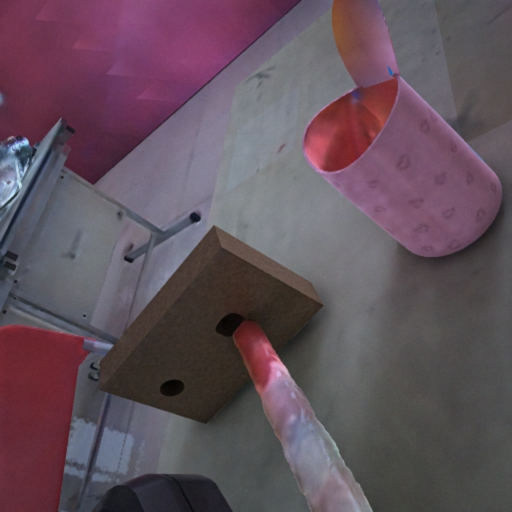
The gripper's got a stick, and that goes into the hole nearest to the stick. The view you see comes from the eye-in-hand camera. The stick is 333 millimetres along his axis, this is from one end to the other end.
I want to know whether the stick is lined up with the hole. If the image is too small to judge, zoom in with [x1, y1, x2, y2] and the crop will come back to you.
[180, 300, 320, 440]
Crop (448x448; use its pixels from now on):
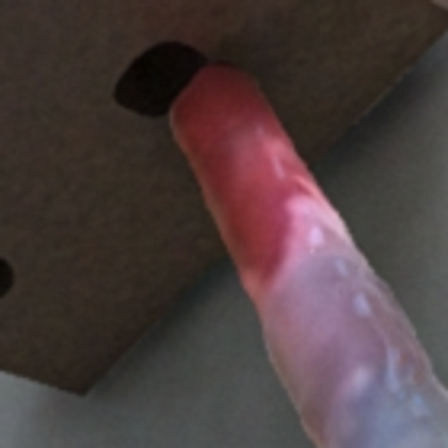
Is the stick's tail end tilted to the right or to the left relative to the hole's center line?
Right
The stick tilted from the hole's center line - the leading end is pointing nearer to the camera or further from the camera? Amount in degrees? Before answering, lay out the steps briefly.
If it were straight, the stick would be seen about 45° from end-on
It's seen about 33° from end-on
Its tail end leans 45 - 33 = 12° nearer to the camera, so its leading end points further from the camera
Final answer: 12° further
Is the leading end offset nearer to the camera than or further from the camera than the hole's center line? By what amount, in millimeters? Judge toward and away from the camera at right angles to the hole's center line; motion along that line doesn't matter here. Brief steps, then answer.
Leading end at (214, 103), hole at (161, 80)
Gap along the axis ≈ 3.6 mm
Pushed straight in, it lands at (210, 91)
Its miss has a component of 25.8 px further from the camera
Scale that way ≈ 3.51 px/mm
Offset = 25.8 / 3.51 = 7.4 mm
Final answer: 7.4 mm further
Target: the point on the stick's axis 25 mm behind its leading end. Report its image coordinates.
(248, 167)
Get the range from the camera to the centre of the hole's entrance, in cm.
32.4 cm
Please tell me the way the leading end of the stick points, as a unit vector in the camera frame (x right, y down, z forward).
[-0.27, -0.35, 0.90]
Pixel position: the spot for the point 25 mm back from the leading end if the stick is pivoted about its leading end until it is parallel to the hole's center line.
(243, 191)
